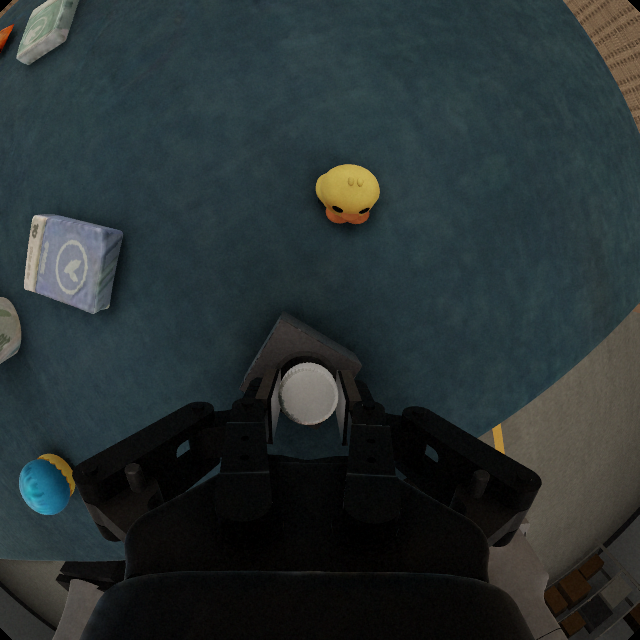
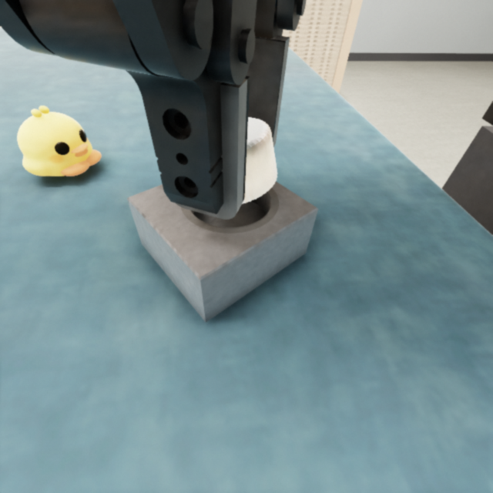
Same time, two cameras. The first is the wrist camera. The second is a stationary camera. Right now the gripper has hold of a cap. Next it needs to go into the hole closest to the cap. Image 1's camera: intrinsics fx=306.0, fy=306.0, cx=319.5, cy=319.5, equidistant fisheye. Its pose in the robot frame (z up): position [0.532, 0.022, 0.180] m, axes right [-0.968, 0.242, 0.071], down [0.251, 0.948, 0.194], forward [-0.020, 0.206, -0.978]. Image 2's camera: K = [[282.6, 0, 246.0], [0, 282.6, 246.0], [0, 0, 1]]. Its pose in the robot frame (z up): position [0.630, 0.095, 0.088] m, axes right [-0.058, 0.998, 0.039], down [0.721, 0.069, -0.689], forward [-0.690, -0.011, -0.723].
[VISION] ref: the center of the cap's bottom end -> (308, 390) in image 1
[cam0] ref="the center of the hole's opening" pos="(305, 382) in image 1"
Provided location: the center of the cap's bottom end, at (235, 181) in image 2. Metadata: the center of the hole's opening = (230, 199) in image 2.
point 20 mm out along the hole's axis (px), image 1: (306, 398)
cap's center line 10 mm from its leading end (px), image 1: (308, 394)
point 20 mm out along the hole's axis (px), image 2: (229, 148)
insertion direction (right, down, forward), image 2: [-0.04, 0.69, 0.72]
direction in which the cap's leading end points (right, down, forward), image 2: [0.19, 0.70, 0.68]
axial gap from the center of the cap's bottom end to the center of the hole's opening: 7.2 mm
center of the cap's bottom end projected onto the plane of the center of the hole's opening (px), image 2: (235, 197)
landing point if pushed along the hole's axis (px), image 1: (307, 384)

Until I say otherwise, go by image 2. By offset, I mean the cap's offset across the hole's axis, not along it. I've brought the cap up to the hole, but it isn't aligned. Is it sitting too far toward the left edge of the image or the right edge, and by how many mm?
The right edge, 2.0 mm

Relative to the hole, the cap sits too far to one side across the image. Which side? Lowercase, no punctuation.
right

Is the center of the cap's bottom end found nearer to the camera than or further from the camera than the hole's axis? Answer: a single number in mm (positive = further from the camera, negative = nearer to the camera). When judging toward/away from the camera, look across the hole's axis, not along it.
+0.9

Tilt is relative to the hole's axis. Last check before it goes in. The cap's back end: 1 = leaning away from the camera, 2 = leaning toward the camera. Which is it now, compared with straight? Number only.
1

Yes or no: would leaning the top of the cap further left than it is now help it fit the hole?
no
